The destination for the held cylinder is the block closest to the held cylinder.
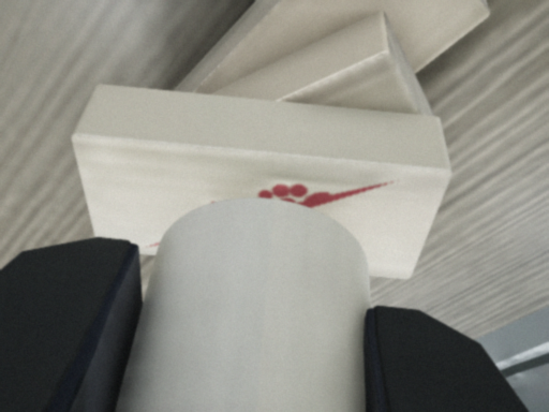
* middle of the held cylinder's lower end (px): [262, 271]
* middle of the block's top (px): [257, 215]
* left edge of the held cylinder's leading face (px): [157, 259]
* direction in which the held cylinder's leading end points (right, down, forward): [0.06, -0.71, 0.70]
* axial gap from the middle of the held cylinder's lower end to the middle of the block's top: 20.4 mm
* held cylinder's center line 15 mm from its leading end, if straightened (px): [252, 370]
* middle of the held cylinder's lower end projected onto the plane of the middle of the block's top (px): [272, 171]

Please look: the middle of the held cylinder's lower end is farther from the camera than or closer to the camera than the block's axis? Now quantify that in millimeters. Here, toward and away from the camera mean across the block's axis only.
closer, 11.0 mm

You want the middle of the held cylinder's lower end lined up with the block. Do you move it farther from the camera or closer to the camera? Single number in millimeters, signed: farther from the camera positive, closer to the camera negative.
+11.0

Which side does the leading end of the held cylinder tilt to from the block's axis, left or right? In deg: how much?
0°

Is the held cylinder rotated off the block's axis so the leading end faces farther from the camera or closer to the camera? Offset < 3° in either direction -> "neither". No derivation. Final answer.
neither
